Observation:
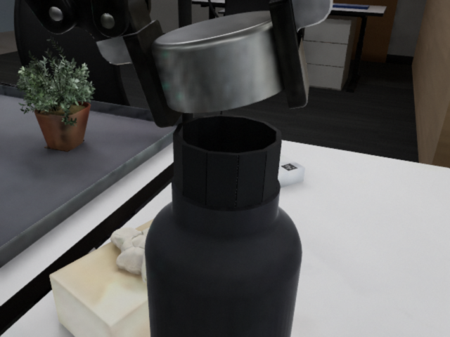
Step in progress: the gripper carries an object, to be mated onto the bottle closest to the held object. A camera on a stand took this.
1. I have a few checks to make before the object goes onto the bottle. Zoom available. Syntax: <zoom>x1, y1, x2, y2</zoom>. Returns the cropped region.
<zoom>110, 10, 310, 210</zoom>
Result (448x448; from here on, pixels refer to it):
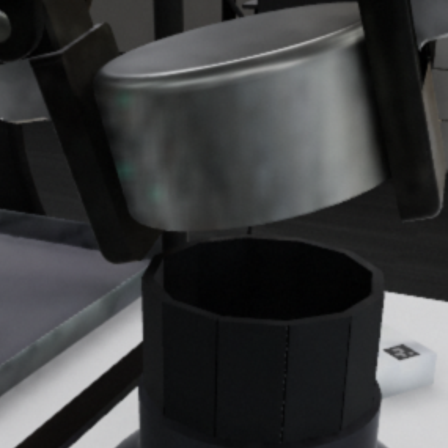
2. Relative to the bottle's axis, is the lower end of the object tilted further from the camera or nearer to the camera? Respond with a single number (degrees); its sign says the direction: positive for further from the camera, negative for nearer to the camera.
1
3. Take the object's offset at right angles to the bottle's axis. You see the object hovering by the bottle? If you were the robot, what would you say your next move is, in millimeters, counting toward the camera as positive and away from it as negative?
+3.8 mm
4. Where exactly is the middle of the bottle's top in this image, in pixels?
(264, 273)
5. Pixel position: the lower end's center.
(267, 176)
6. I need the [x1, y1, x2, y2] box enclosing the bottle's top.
[142, 234, 385, 323]
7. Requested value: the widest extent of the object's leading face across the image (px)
286
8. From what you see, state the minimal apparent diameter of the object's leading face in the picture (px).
81
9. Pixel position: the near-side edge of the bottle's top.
(262, 324)
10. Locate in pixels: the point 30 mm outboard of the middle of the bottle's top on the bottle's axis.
(270, 104)
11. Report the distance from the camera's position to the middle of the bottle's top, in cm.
16.6 cm
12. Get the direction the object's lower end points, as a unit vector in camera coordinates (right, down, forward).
[0.21, 0.87, 0.45]
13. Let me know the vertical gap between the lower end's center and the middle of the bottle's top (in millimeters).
16.8
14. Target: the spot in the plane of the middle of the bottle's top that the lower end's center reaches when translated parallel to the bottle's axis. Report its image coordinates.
(264, 266)
